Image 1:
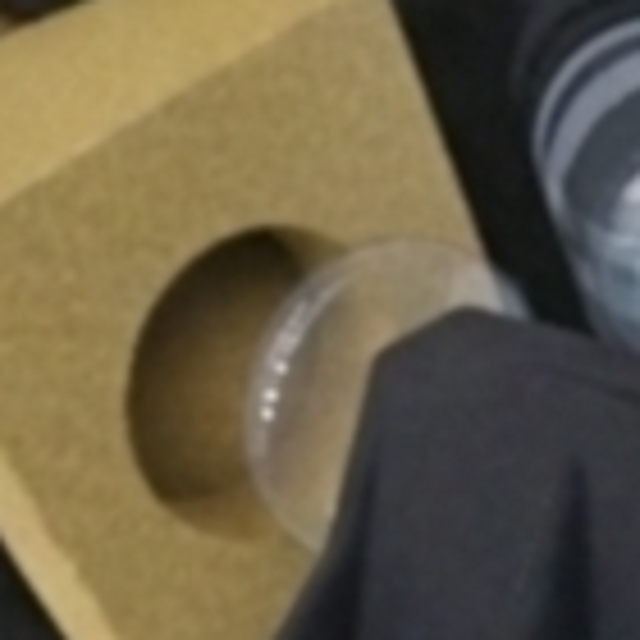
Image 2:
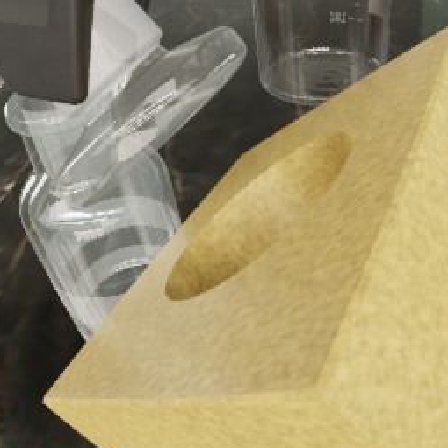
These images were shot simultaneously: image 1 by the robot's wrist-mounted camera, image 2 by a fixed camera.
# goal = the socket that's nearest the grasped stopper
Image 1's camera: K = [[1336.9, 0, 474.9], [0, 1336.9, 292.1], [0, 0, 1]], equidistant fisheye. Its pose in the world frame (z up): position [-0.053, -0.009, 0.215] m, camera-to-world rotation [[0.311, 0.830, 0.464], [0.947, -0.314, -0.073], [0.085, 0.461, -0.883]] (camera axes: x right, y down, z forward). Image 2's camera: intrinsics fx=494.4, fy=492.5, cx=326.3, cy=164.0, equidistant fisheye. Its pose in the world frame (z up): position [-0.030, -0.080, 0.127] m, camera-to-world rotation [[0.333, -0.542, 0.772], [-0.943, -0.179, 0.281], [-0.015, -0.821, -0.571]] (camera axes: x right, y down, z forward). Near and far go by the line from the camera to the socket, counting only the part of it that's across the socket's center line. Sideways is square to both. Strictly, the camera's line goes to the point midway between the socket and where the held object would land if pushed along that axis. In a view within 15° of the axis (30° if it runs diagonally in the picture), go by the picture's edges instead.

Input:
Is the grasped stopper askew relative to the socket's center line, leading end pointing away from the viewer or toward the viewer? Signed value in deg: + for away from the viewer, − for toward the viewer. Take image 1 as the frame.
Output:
6.4

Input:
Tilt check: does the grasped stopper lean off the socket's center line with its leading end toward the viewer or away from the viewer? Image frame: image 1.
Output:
Away
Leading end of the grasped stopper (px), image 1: [388, 403]
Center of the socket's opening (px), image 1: [269, 385]
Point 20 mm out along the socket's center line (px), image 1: [368, 424]
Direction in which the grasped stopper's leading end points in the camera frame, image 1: [-0.59, -0.11, 0.80]
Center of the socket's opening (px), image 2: [253, 210]
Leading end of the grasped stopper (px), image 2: [161, 128]
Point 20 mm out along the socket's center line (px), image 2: [172, 117]
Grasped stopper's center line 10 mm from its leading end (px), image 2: [120, 82]
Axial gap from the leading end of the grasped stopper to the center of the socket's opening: 19.9 mm
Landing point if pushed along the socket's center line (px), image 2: [240, 218]
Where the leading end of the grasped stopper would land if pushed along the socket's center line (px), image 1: [289, 368]

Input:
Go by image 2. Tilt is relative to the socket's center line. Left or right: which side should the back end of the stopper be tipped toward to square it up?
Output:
Right

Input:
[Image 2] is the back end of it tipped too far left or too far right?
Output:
left

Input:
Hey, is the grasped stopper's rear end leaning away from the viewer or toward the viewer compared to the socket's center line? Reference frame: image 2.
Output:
Toward

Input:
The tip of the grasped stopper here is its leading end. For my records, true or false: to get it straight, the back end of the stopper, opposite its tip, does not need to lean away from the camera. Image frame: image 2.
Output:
False
